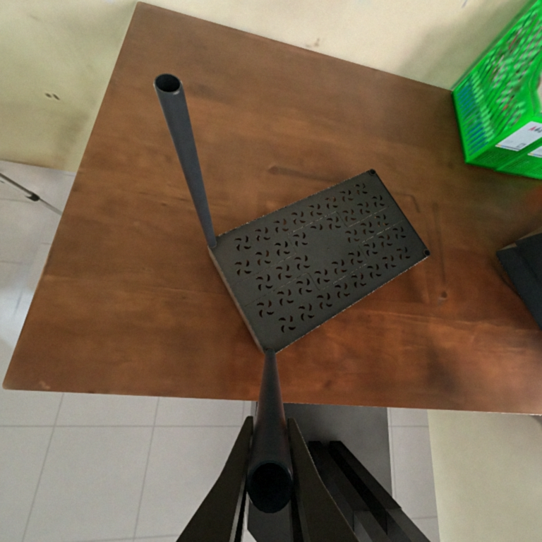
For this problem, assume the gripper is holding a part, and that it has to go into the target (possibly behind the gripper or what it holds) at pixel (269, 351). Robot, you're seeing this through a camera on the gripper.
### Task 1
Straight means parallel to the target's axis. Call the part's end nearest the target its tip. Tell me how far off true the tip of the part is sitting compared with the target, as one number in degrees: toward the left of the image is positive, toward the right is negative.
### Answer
-9°
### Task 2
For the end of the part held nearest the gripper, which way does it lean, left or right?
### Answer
left
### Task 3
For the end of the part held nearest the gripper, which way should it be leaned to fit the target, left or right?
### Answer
right
